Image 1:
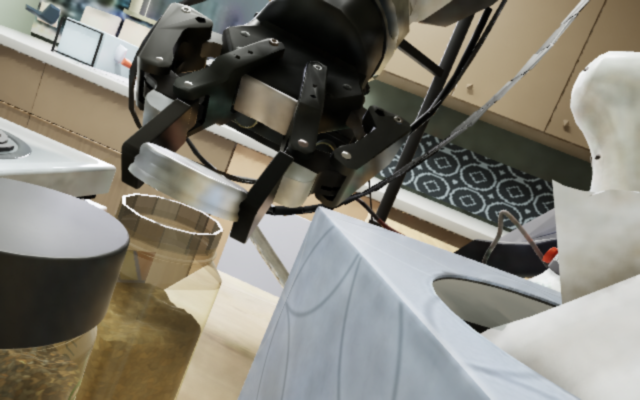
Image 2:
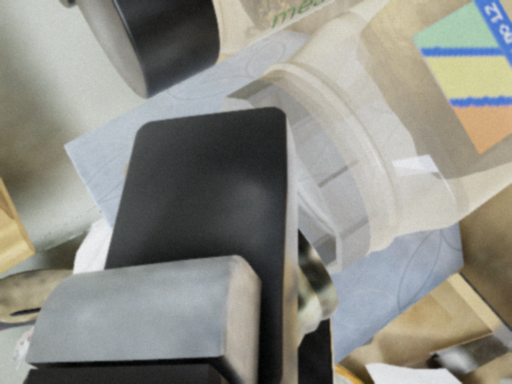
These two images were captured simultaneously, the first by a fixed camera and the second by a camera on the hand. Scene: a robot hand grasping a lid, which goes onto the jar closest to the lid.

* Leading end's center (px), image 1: (185, 195)
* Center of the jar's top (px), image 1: (173, 213)
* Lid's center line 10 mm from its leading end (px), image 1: (197, 171)
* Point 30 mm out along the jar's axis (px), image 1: (201, 138)
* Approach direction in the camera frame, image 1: [-0.37, 0.92, 0.14]
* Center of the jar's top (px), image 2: (276, 188)
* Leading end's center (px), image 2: (248, 220)
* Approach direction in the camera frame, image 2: [0.82, -0.51, 0.26]
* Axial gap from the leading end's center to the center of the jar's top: 7.7 mm
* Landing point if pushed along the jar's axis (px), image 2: (282, 198)
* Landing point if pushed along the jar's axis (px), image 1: (178, 213)
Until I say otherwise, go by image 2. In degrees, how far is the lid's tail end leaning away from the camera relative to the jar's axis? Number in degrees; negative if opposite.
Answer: -1
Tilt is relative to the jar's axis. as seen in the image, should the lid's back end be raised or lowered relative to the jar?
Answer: it should be raised.
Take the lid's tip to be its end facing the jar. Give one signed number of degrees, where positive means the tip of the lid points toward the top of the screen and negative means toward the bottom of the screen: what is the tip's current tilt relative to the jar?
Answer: 9
